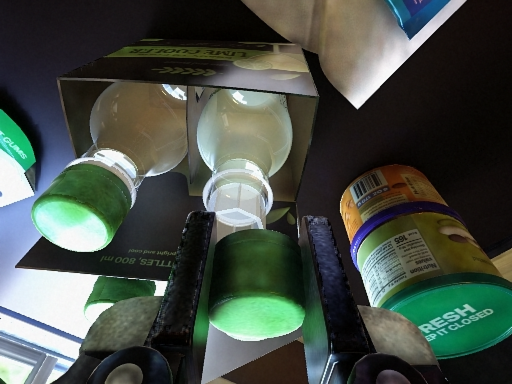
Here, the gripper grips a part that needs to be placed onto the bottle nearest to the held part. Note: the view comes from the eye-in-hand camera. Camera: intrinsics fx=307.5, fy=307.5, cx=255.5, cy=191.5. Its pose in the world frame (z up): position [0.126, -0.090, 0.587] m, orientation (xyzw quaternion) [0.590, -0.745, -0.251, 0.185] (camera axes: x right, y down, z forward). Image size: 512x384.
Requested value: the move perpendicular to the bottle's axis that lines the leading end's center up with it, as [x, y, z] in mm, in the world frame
[-1.7, 8.5, 0.0]
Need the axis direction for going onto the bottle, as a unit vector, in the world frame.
[0.00, 0.00, -1.00]
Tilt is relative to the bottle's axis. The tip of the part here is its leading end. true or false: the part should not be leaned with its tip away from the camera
false
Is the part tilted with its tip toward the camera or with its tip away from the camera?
It's tilted 6° with its tip toward the camera.
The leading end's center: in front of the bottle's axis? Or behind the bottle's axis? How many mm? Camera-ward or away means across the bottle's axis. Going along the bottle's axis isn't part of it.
in front, 4.2 mm
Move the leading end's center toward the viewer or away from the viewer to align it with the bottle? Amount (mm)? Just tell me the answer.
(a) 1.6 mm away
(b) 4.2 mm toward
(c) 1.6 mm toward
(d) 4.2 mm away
d
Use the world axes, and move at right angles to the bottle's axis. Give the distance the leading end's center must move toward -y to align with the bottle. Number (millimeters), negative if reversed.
-8.5
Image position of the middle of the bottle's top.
(234, 231)
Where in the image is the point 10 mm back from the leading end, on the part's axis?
(256, 290)
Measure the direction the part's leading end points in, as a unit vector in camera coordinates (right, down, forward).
[0.02, -0.67, 0.74]
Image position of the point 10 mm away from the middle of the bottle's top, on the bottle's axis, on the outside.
(231, 254)
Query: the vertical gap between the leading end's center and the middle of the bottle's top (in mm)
14.4 mm
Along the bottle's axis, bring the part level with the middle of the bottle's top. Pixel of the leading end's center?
(258, 223)
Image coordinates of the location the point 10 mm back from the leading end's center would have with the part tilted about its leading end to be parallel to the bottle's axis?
(256, 288)
